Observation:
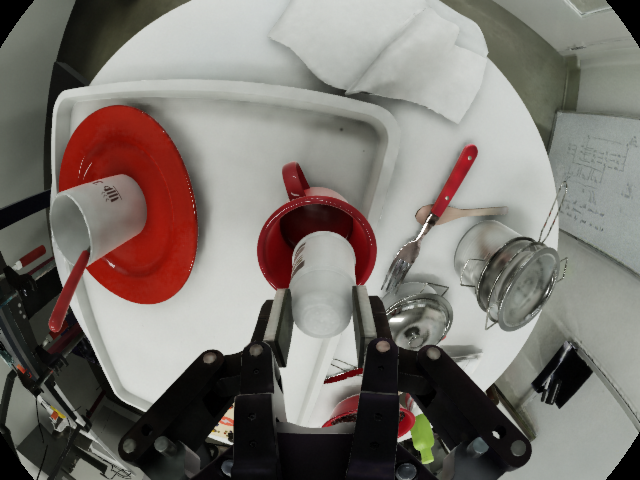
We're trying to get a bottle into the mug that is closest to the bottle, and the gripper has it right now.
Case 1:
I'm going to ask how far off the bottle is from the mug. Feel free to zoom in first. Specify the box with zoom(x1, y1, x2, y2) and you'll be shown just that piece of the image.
zoom(210, 140, 450, 380)
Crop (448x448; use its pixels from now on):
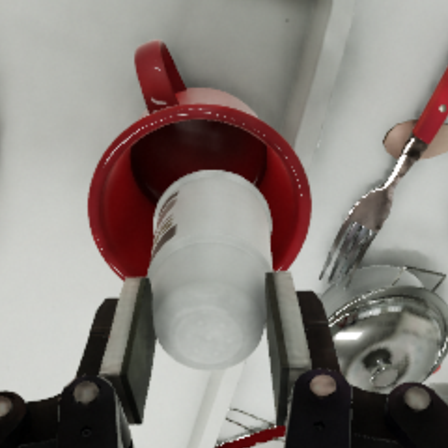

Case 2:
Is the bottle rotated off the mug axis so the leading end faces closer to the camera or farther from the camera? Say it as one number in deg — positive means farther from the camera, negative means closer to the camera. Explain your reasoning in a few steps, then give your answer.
If it were straight, the bottle would be seen about 26° from end-on
It's seen about 24° from end-on
Its tail end leans 26 - 24 = 2° closer to the camera, so its leading end points farther from the camera
Final answer: 2

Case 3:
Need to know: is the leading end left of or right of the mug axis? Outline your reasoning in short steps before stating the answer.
Leading end at (212, 225), mug at (200, 218)
Gap along the axis ≈ 6.6 mm
Pushed straight in, it lands at (212, 218)
Its miss has a component of 12.1 px right
Scale that way ≈ 2.5 px/mm
Offset = 12.1 / 2.5 = 4.8 mm
Final answer: right
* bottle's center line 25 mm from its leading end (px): (211, 255)
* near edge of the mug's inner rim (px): (201, 118)
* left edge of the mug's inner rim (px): (100, 216)
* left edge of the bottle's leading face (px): (154, 223)
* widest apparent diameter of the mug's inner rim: 200 px
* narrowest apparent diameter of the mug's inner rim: 181 px
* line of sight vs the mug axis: 25 degrees
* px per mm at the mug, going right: 2.5
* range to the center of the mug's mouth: 19.2 cm
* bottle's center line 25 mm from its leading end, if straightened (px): (212, 257)
